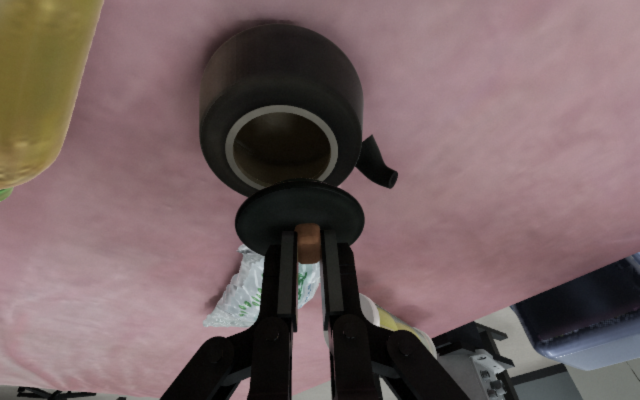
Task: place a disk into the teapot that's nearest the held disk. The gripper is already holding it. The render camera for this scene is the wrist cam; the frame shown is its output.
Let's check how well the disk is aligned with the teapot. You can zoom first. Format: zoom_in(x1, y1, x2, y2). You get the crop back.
zoom_in(200, 70, 420, 290)
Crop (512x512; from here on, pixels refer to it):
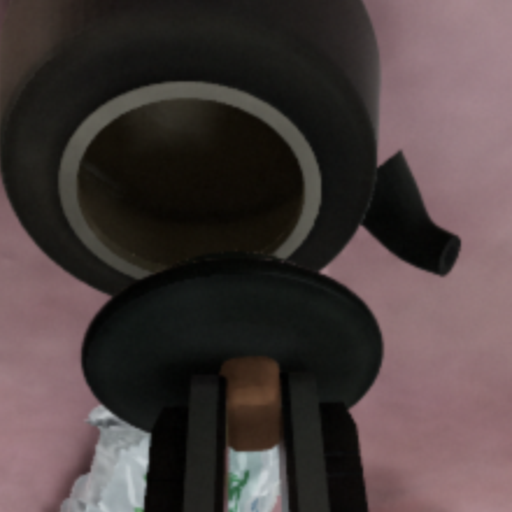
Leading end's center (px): [232, 320]
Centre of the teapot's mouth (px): [192, 198]
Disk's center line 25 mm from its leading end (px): [236, 421]
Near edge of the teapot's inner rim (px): [189, 97]
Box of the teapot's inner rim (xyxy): [76, 99, 304, 279]
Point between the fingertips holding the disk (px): [253, 430]
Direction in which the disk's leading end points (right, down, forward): [-0.07, -0.76, 0.65]
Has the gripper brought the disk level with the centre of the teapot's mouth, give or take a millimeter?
No
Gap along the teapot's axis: 26 mm
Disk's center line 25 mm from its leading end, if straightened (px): [235, 418]
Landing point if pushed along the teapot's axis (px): [230, 237]
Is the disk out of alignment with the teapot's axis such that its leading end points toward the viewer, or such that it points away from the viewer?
Toward
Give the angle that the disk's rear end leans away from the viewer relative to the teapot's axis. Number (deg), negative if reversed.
3
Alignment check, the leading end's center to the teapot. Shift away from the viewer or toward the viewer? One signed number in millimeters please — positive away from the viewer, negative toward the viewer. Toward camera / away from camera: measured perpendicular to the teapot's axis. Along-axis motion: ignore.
-11
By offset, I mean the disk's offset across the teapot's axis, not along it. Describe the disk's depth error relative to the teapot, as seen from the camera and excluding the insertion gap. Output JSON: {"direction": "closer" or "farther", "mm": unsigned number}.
{"direction": "farther", "mm": 11}
